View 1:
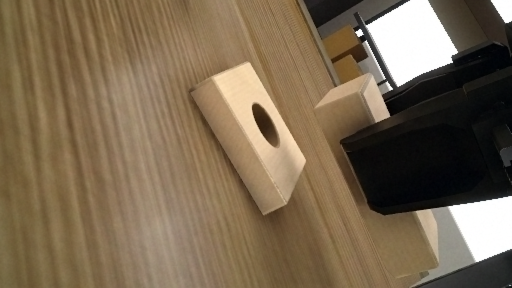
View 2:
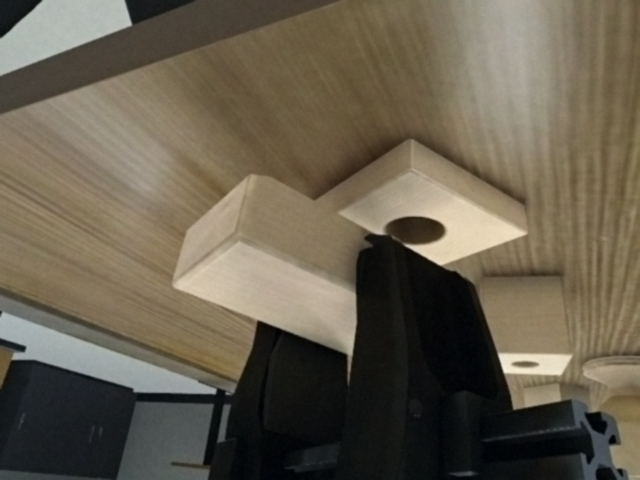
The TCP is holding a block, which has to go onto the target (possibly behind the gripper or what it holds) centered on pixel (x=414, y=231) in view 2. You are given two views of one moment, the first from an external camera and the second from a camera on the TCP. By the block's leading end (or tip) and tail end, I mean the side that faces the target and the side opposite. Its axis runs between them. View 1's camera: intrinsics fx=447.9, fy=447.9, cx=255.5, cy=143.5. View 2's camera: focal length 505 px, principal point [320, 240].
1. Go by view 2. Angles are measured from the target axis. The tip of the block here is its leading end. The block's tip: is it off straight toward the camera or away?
Away, by 6°.

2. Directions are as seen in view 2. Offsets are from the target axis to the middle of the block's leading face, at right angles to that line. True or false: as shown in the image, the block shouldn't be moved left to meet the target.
True

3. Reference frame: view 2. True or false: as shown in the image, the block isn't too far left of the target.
False

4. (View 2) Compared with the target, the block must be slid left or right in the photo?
Right

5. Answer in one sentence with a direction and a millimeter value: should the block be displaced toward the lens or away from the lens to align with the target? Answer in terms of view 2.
It should be displaced 22.6 mm away from the lens.

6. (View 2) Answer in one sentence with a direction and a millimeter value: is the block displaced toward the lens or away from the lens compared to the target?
It is displaced 22.6 mm toward the lens.

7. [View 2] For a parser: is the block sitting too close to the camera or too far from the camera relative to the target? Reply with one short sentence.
It is too close to the camera.
